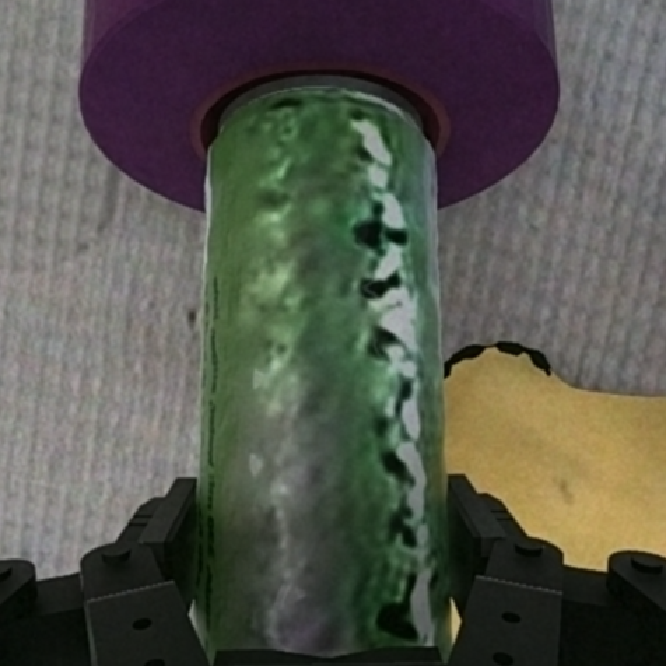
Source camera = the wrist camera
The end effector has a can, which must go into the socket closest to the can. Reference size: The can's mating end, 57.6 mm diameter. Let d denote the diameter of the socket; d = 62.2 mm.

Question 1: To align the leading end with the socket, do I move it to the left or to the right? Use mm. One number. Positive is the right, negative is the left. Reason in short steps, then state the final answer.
Leading end at [320, 137], socket at [320, 144]
Gap along the axis ≈ 0.6 mm
Pushed straight in, it lands at [320, 135]
Its miss has a component of 0.5 px to the right
Scale that way ≈ 3.84 px/mm
Offset = 0.5 / 3.84 = 0.1 mm
Final answer: -0.1
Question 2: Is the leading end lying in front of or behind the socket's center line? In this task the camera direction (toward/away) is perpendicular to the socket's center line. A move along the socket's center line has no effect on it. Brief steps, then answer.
Leading end at [320, 137], socket at [320, 144]
Gap along the axis ≈ 0.6 mm
Pushed straight in, it lands at [320, 135]
Its miss has a component of 9.0 px toward the viewer
Scale that way ≈ 2.03 px/mm
Offset = 9.0 / 2.03 = 4.4 mm
Final answer: in front
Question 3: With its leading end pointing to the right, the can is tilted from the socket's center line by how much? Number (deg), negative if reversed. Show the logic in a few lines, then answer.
Leading end at [320, 137]
50 mm back along its center line: [321, 327]
If it were straight, that would be at [322, 327]
The difference has a component of 1.6 px to the left
At about 4.13 px/mm, that's 1.6 / 4.13 = 0.4 mm
Its back end leans asin(0.4 / 50) = 0° that way
Final answer: 0
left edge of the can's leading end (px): [219, 137]
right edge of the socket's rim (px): [438, 142]
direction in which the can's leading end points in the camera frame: [0.00, -0.99, 0.17]
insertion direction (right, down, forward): [-0.01, -0.98, 0.18]
